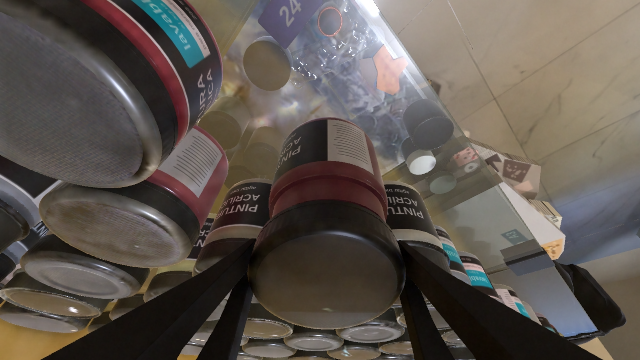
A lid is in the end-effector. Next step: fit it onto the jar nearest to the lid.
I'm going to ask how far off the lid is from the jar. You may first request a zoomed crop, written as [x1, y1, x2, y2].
[210, 110, 460, 360]
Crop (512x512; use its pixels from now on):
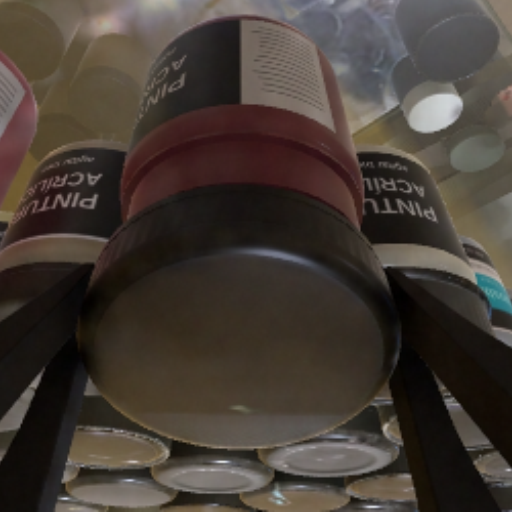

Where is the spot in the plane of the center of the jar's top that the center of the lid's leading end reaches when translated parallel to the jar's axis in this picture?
(237, 264)

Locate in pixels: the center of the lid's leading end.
(237, 306)

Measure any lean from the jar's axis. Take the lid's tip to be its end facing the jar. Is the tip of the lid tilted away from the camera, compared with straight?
Yes

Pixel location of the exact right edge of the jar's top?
(363, 264)

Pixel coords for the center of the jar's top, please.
(241, 263)

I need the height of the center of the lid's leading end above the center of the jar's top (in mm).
12 mm

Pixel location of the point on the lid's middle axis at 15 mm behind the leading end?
(237, 362)

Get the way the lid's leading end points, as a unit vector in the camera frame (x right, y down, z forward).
[0.02, -0.47, 0.88]
